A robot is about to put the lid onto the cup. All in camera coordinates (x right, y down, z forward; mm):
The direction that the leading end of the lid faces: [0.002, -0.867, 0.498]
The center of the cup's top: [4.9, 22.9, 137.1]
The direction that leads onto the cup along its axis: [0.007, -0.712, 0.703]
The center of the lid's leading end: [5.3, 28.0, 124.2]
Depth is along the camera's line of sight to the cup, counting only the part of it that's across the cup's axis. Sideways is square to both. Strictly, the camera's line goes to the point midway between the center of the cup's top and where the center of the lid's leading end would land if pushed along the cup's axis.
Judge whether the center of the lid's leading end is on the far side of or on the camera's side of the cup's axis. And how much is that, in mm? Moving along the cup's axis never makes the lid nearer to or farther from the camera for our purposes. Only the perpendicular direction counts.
5.6 mm to the camera's side
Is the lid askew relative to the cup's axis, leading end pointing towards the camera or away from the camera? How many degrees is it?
15° towards
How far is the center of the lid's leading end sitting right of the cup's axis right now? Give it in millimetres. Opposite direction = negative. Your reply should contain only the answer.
0.7
